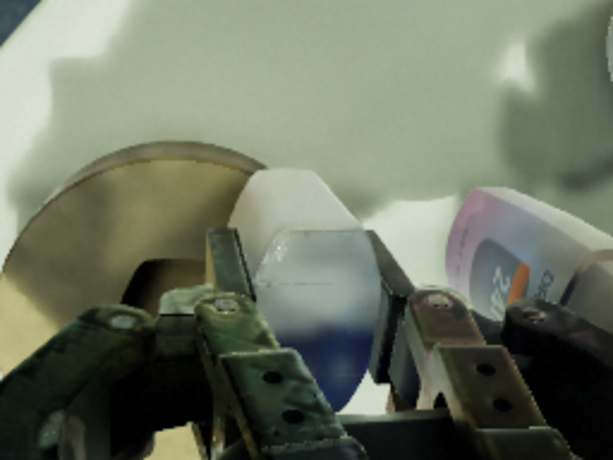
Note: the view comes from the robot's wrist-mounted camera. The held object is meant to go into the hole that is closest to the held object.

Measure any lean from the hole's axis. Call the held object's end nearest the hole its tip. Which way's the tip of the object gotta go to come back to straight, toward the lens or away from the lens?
Away
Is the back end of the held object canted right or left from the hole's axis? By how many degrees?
right, 2°
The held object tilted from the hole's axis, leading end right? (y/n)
no
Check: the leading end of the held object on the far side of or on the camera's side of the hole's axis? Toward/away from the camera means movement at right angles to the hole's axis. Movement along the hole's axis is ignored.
camera's side
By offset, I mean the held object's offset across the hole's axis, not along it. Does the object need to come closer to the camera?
No.
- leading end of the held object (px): [279, 252]
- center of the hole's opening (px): [174, 341]
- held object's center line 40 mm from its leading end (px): [312, 328]
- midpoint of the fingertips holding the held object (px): [288, 266]
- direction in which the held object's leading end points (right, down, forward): [-0.02, -0.35, 0.94]
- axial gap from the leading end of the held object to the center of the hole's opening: 5.0 mm
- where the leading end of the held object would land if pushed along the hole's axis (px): [276, 246]
